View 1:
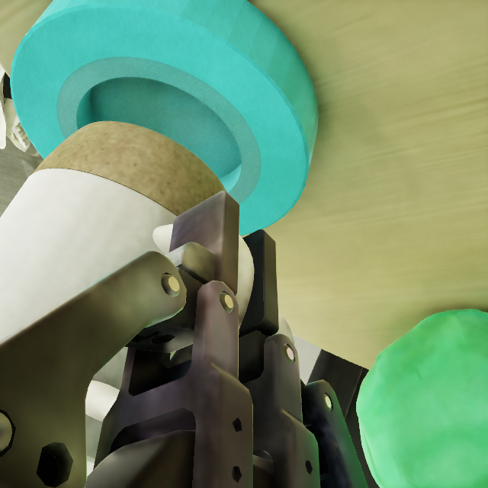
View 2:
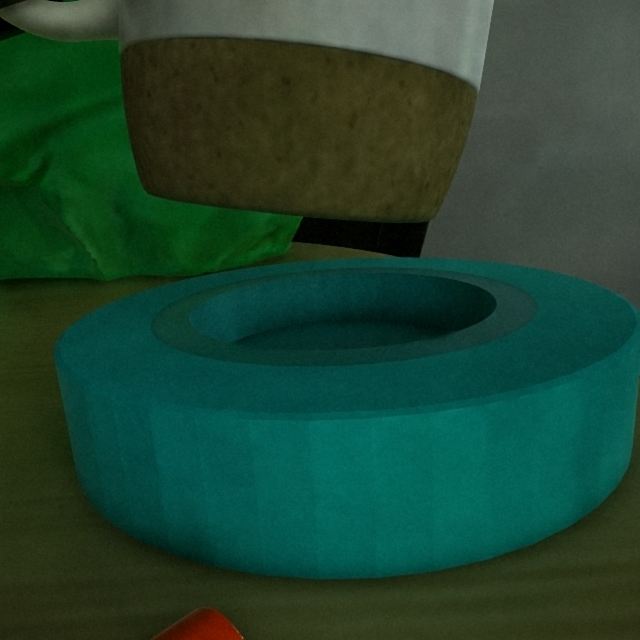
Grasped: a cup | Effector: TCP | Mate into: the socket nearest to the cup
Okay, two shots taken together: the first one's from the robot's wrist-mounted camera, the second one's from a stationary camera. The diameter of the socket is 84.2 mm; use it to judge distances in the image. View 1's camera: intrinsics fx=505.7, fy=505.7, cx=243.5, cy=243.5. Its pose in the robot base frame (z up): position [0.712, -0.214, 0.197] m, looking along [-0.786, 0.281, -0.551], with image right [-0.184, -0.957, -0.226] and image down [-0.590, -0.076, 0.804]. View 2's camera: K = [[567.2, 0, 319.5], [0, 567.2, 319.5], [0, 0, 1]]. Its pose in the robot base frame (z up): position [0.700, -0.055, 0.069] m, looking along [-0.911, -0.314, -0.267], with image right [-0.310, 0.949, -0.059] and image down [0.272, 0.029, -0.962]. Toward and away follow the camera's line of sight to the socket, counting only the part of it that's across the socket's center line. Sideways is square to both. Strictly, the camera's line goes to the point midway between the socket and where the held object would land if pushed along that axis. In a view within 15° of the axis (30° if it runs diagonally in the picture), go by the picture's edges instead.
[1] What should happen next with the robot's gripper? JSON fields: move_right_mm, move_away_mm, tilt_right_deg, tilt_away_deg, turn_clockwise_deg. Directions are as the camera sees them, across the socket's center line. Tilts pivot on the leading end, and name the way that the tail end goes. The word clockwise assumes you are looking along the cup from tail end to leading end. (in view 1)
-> {"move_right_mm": -3.7, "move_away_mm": 12.0, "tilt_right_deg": 4, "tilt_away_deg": -8, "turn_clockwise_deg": 0}
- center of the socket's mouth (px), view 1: [158, 149]
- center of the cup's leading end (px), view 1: [154, 179]
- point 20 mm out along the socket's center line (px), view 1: [145, 178]
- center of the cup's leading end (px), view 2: [291, 207]
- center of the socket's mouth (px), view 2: [340, 301]
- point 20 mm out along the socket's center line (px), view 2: [337, 230]
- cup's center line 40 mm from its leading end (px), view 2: [305, 42]
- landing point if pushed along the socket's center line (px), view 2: [298, 308]
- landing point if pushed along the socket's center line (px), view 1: [172, 137]
